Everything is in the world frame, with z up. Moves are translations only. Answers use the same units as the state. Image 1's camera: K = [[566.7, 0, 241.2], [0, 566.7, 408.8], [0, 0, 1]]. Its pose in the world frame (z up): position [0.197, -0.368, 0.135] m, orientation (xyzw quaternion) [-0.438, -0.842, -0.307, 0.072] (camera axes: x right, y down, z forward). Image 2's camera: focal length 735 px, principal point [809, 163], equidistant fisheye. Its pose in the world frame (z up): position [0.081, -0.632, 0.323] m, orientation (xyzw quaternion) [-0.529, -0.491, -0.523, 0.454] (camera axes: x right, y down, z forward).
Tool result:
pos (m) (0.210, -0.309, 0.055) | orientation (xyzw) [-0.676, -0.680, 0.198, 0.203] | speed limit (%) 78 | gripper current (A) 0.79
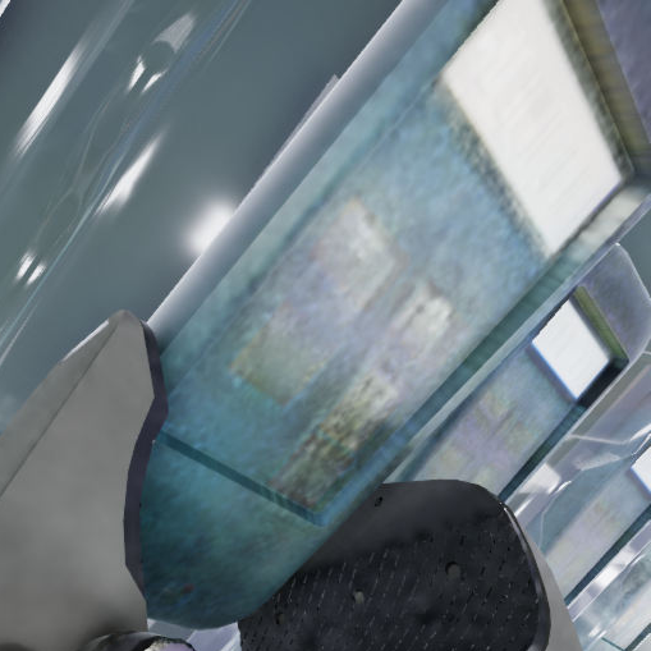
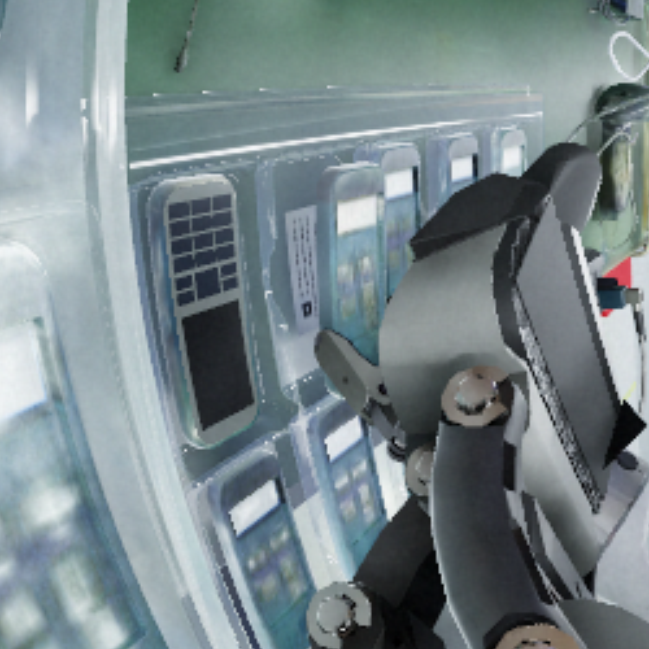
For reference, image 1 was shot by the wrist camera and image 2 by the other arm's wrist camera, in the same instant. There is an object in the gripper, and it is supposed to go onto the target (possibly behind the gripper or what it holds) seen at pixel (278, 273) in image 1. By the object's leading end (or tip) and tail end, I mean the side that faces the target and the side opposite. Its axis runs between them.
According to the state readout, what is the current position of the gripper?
(0.210, -0.309, 0.055)

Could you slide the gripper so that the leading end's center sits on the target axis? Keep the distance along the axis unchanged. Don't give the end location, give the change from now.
(-0.001, 0.005, 0.000)

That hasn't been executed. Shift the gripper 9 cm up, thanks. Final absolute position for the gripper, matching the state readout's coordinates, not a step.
(0.210, -0.309, 0.145)
